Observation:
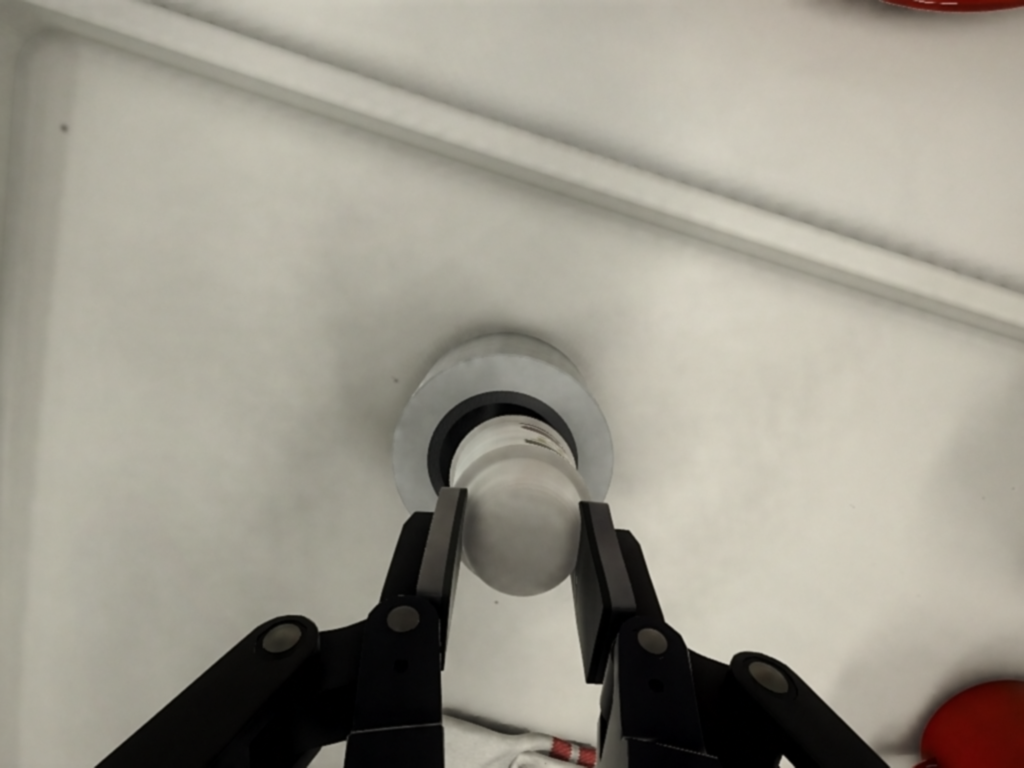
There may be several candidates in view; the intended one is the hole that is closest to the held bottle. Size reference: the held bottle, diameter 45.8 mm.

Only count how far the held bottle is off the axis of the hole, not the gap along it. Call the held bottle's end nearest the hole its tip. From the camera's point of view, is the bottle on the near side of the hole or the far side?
The far side.
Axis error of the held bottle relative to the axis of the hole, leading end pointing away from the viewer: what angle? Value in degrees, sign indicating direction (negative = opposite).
12
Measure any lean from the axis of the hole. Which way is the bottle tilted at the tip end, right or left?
Left
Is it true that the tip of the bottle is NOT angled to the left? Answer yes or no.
no
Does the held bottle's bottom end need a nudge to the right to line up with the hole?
no
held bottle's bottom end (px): (513, 477)
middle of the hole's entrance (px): (502, 463)
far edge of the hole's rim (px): (501, 520)
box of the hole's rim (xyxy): [439, 403, 565, 520]
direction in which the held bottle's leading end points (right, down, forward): [-0.04, -0.04, 1.00]
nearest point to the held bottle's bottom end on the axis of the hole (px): (502, 471)
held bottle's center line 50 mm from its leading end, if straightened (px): (513, 554)
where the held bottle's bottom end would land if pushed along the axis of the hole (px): (513, 469)
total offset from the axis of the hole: 4.7 mm
